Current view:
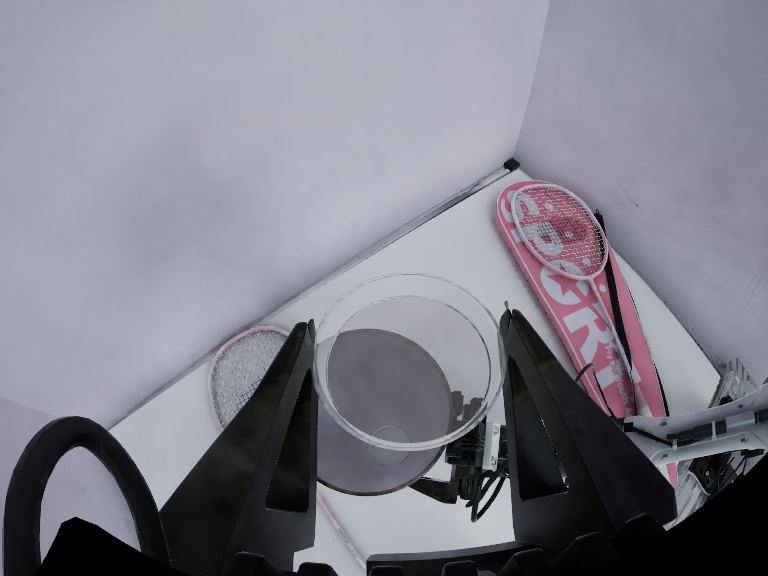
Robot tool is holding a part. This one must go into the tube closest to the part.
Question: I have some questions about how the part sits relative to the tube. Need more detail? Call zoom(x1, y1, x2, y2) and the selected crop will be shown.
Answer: zoom(210, 160, 600, 550)
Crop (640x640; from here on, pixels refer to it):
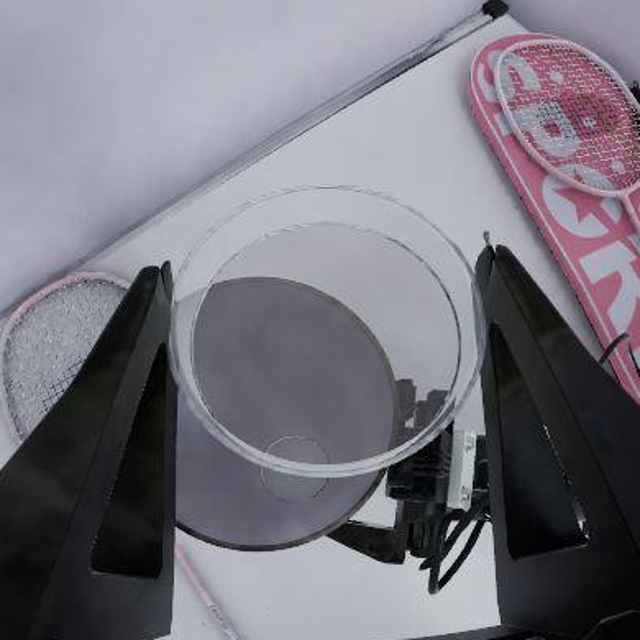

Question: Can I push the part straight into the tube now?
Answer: Not yet. Tilt the part's upper end 6 deg down in the image, pivoting on its bottom. Move the part 16 mm left and 15 mm down in the image. Then push it straight in.
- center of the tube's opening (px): [254, 409]
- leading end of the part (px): [325, 337]
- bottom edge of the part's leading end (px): [328, 474]
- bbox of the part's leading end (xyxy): [189, 223, 460, 474]
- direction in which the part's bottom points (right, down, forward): [0.06, 0.58, 0.81]
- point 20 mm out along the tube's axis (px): [243, 394]
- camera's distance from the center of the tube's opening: 12.5 cm

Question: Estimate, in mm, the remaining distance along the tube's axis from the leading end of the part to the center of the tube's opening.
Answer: Unclear from nearly end-on: roughly 0 to 13 mm. A look from the side would settle it.
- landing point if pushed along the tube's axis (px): [325, 342]
